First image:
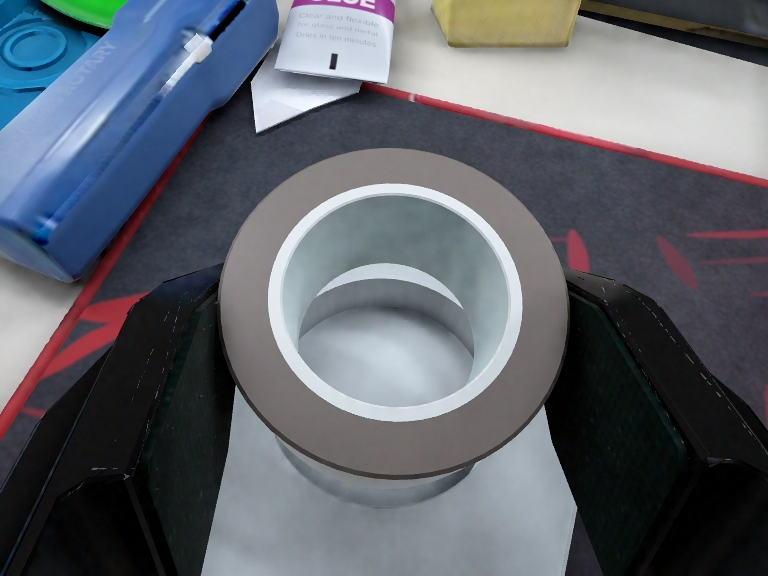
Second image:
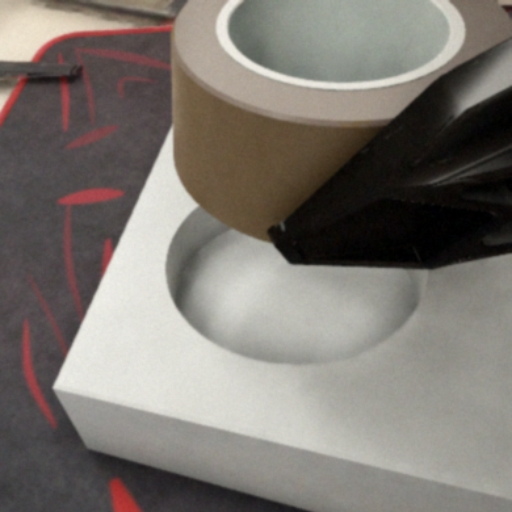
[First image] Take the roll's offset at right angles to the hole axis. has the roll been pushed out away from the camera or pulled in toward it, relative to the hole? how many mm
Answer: pulled in toward the camera, 4.0 mm
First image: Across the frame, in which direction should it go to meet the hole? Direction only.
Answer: right
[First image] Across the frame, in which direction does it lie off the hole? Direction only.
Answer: left
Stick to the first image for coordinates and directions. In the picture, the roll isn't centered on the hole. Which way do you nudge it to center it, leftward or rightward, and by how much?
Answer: Rightward, 0.7 mm
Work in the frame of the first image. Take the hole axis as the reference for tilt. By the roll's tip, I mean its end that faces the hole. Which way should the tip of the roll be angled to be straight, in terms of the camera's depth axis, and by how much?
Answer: Toward the camera, 7°
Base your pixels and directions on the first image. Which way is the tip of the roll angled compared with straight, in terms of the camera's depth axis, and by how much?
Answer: Away from the camera, 7°
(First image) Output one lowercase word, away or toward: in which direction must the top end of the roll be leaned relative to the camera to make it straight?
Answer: away
